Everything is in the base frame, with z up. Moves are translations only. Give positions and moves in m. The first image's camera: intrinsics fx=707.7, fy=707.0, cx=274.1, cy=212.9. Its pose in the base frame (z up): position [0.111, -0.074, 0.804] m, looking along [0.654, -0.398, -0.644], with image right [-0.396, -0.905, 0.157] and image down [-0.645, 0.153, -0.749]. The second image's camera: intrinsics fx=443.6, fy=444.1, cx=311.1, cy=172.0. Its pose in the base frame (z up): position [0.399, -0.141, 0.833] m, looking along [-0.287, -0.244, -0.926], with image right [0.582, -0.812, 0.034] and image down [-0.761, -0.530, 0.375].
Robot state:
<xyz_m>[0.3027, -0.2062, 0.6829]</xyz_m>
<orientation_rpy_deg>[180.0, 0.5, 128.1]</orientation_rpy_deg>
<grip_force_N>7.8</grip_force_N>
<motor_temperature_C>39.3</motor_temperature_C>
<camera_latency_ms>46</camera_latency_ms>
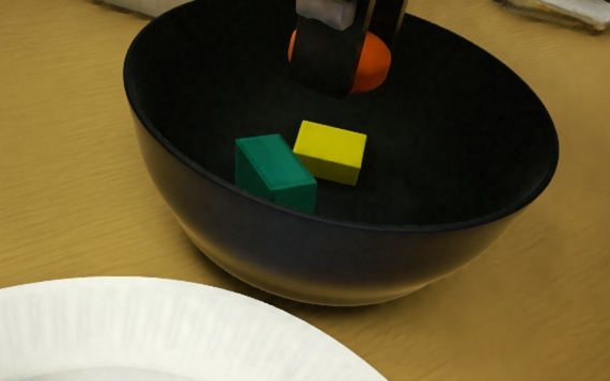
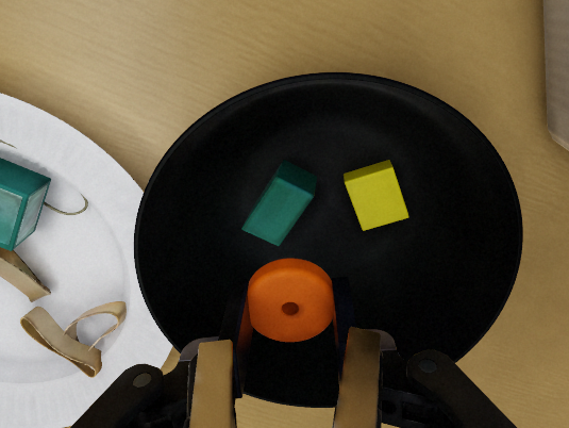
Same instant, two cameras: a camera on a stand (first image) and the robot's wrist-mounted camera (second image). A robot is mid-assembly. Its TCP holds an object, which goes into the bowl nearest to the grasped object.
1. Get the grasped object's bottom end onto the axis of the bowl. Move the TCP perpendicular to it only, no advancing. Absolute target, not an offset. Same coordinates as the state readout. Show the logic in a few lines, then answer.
Now at [0.3027, -0.2062, 0.6829]
Move by [0.0114, -0.0134, 0.0000]
x: 0.3027 + 0.0114 = 0.3141
y: -0.2062 - 0.0134 = -0.2196
z: 0.6829 + 0.0000 = 0.6829
Answer: [0.3141, -0.2196, 0.6829]
